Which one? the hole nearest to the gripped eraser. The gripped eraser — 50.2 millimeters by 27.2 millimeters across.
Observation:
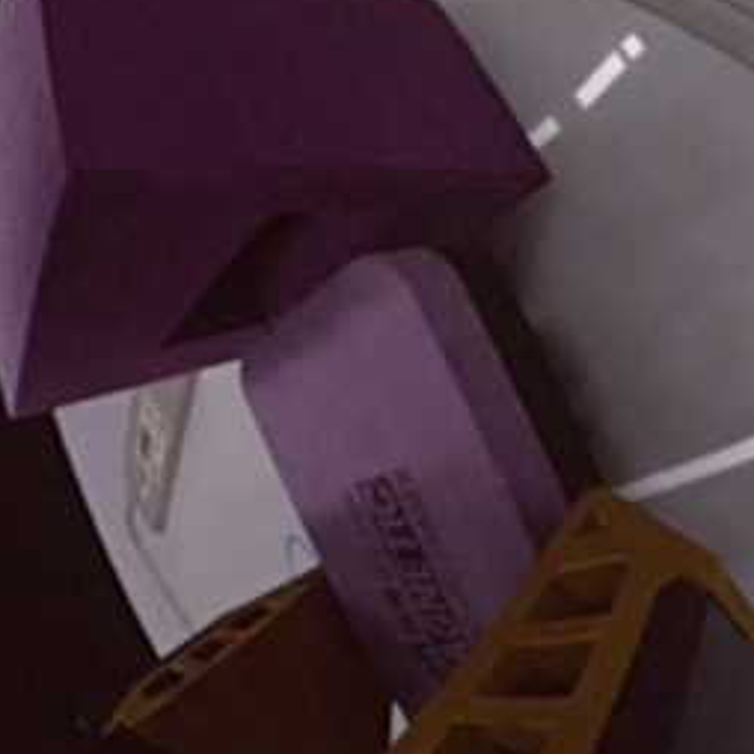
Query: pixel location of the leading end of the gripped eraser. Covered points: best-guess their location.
(343,292)

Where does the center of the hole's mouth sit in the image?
(267,283)

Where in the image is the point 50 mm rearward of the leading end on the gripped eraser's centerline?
(459,535)

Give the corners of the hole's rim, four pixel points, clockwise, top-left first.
(271,212), (402,205), (265,324), (158,349)

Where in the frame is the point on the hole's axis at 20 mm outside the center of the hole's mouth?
(308,380)

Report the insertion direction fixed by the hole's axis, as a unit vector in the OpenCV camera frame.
[-0.42, -0.89, 0.19]

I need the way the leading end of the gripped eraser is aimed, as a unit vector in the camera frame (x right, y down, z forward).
[-0.42, -0.89, 0.18]

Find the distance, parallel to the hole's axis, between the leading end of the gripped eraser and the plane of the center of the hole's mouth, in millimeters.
7.4 mm

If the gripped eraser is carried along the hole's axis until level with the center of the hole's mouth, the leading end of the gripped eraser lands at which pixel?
(328,257)

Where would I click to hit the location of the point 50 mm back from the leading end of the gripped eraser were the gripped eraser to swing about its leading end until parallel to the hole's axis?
(457,537)
